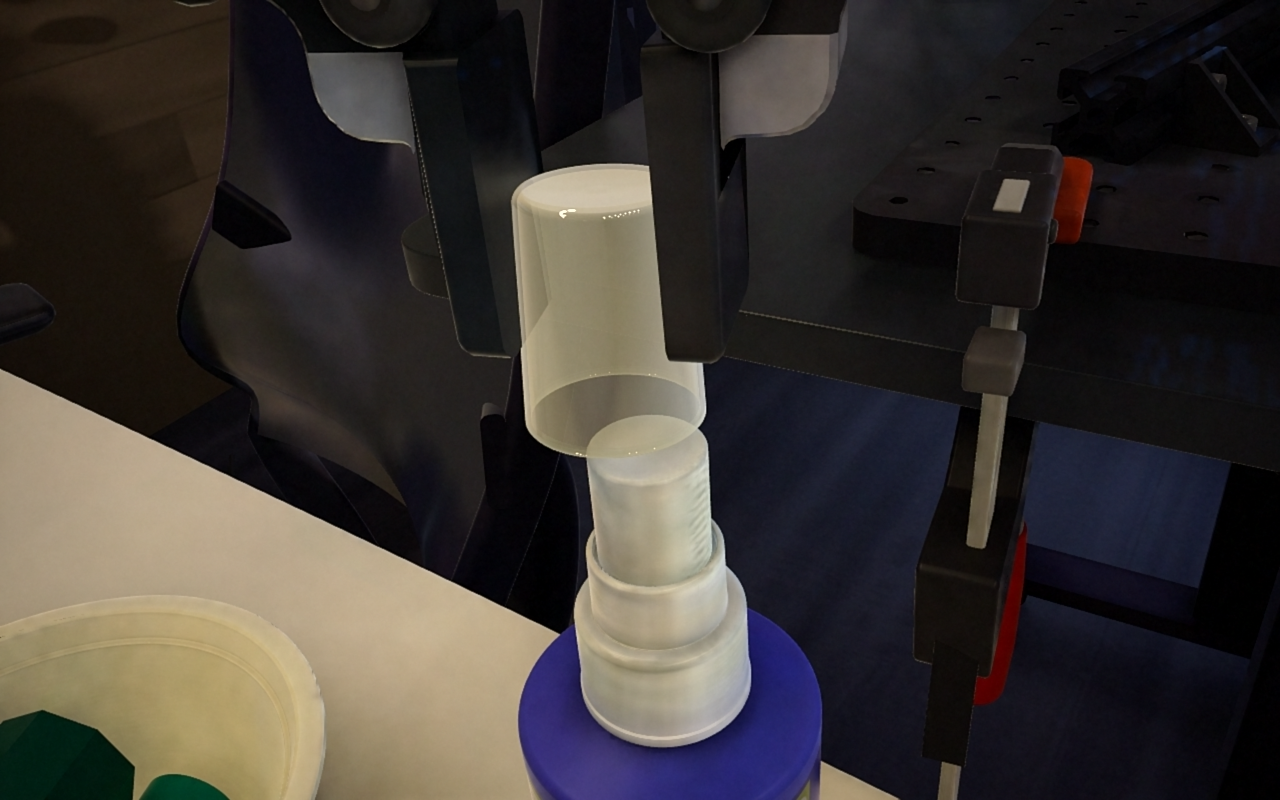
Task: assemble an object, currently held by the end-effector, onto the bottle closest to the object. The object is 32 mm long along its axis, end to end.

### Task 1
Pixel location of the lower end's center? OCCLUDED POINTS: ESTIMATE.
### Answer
[615, 412]
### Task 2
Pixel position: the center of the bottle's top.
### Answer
[646, 445]
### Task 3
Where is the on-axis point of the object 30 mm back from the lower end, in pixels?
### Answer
[600, 197]
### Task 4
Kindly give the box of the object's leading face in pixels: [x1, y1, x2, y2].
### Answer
[526, 372, 706, 459]
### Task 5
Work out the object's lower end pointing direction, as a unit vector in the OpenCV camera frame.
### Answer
[0.05, 0.88, 0.46]
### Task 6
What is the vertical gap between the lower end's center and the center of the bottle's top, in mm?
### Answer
7.1 mm
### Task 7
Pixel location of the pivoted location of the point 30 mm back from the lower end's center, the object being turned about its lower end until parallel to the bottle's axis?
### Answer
[592, 204]
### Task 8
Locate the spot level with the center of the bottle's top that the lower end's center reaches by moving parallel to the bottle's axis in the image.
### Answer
[620, 455]
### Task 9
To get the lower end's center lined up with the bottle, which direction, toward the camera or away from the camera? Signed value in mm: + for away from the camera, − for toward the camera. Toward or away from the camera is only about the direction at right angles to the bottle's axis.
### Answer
1.6
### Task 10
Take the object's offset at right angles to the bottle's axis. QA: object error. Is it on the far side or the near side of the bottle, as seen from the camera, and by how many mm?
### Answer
Near side, 1.6 mm
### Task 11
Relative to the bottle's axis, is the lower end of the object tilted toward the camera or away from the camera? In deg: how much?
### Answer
toward, 5°
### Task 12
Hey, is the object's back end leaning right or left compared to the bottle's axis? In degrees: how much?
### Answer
right, 2°
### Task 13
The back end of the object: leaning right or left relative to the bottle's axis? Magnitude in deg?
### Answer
right, 2°
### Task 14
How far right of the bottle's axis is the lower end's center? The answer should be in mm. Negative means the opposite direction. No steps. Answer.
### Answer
-3.7
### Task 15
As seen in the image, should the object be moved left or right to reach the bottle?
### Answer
Right
